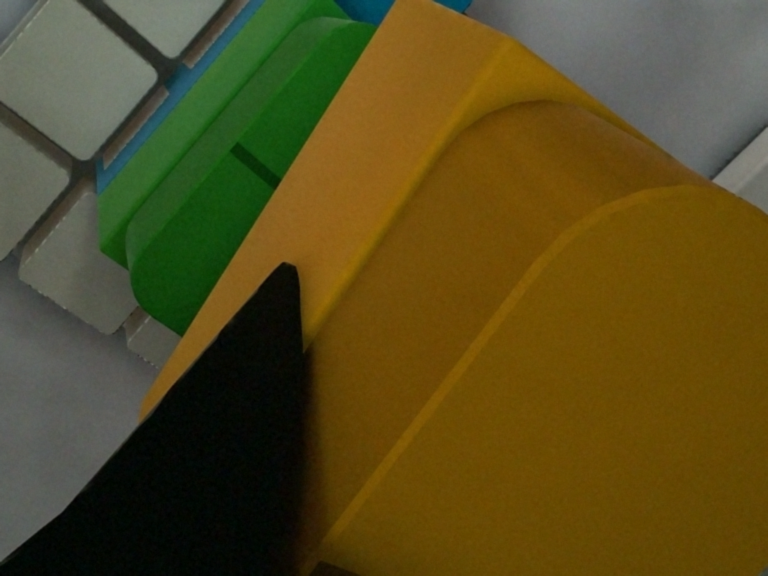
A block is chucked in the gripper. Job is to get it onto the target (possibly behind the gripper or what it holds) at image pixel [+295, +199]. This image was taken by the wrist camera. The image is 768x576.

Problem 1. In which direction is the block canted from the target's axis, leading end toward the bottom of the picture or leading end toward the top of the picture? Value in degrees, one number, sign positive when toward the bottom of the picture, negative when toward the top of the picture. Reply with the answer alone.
-4

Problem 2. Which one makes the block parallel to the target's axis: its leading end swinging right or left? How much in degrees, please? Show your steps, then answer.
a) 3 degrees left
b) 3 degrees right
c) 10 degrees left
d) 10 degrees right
Leading end at [361, 270]
50 mm back along its center line: [461, 553]
If it were straight, that would be at [573, 495]
The difference has a component of 107.0 px left
At about 12.91 px/mm, that's 107.0 / 12.91 = 8.3 mm
Its back end leans asin(8.3 / 50) = 10° that way, so its leading end points right
So: c

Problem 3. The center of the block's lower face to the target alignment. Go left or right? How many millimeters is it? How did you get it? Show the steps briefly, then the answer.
Leading end at [361, 270], target at [295, 199]
Gap along the axis ≈ 33.7 mm
Pushed straight on, it lands at [299, 204]
Its miss has a component of 3.4 px right
Scale that way ≈ 5.99 px/mm
Offset = 3.4 / 5.99 = 0.6 mm
So: 0.6 mm left

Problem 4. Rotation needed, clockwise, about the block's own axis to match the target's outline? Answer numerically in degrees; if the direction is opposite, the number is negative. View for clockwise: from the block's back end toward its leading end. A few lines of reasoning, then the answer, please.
Across its leading end, its midline runs from [238, 448] to [506, 60]
Matched to the target, that would run from [201, 428] to [541, 92]
So it's rolled about 11° counterclockwise
So: 11

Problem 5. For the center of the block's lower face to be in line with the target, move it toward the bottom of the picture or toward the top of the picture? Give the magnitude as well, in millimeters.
0.9 mm up

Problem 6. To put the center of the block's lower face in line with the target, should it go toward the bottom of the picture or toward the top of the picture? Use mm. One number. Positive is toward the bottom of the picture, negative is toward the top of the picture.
-0.9
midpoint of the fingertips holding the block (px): [415, 344]
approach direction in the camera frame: [-0.33, -0.34, 0.88]
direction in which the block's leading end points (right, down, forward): [-0.17, -0.42, 0.89]
